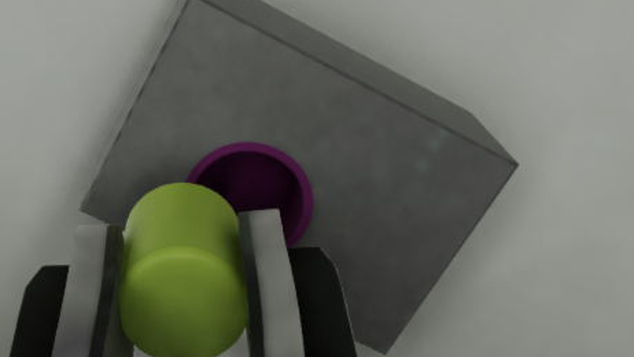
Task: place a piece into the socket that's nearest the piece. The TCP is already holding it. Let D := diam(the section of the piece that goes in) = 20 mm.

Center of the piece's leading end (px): [183, 235]
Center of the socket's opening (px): [247, 203]
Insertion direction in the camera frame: [0.01, -0.37, 0.93]
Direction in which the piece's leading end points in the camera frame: [0.01, -0.38, 0.92]
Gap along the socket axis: 19.9 mm
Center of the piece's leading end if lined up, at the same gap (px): [251, 249]
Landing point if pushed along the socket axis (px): [186, 191]
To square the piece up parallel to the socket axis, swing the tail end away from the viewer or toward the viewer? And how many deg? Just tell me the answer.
1 degree toward
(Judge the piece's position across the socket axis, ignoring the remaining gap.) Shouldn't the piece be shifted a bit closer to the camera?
No
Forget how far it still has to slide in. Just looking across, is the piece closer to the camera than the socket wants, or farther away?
closer
